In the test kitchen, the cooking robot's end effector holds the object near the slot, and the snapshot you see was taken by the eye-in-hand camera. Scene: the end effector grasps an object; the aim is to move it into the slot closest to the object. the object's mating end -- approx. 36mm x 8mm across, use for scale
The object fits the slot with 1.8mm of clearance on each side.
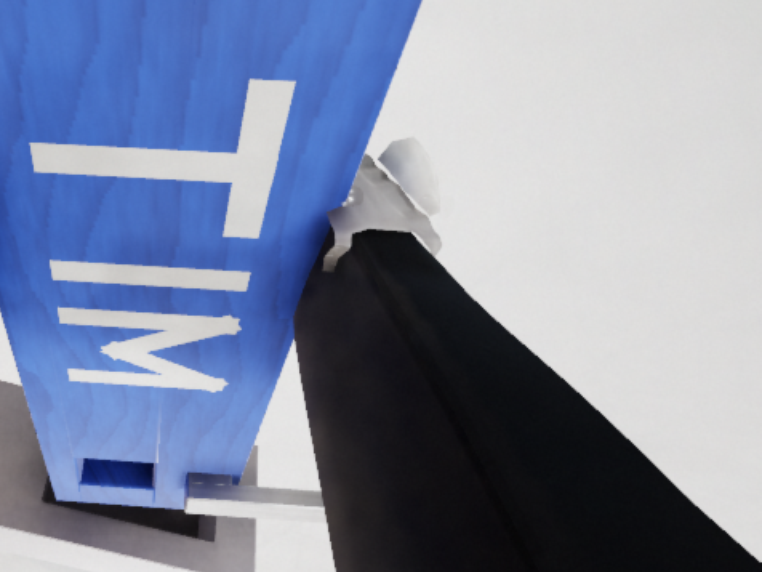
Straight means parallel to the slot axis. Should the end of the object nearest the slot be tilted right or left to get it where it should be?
left
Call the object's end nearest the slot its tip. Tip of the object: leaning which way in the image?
Right
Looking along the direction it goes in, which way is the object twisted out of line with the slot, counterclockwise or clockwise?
It's twisted 5° counterclockwise out of line.
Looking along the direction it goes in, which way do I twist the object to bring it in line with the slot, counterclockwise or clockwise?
Twist it 5° clockwise.
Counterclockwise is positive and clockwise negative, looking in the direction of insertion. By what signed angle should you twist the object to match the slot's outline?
-5°
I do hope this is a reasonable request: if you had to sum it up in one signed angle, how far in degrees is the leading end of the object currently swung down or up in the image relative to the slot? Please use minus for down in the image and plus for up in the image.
-6°
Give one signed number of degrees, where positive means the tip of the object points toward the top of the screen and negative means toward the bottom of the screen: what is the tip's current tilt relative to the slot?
-6
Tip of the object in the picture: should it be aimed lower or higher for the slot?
higher
